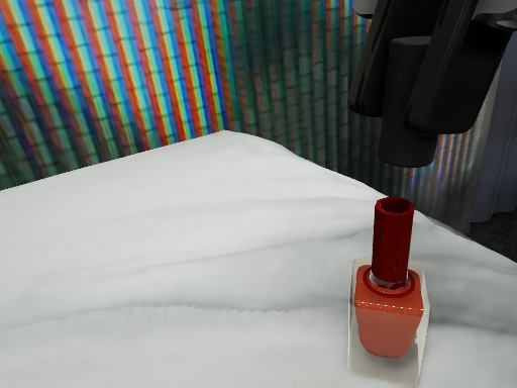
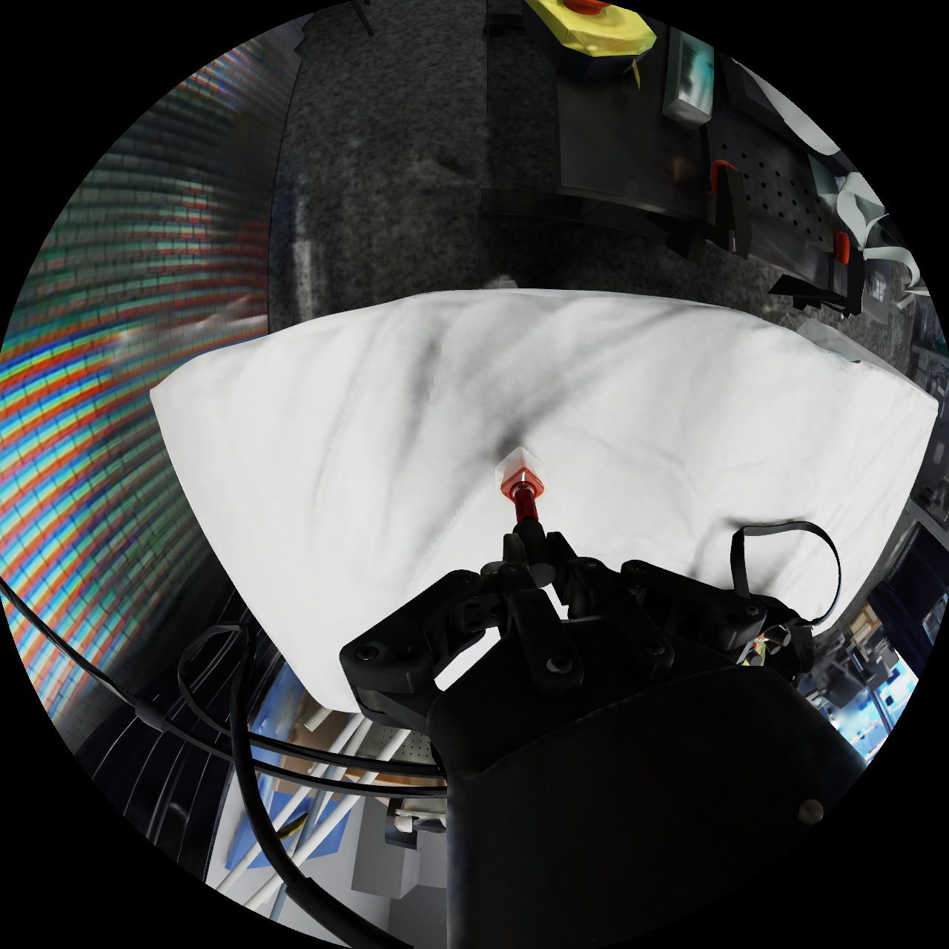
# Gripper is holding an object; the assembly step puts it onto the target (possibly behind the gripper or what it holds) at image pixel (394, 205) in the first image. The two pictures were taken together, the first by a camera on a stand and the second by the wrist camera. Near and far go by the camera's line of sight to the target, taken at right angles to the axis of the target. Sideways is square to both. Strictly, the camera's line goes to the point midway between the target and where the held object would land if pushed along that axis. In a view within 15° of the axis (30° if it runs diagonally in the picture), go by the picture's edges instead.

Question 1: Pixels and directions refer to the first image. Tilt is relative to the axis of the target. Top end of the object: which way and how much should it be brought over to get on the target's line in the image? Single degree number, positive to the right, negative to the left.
-3°

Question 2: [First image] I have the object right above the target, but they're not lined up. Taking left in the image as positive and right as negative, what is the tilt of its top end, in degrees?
-3°

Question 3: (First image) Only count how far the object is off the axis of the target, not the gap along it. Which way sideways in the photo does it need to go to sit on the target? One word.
left

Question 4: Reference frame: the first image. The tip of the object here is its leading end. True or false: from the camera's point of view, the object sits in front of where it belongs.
False
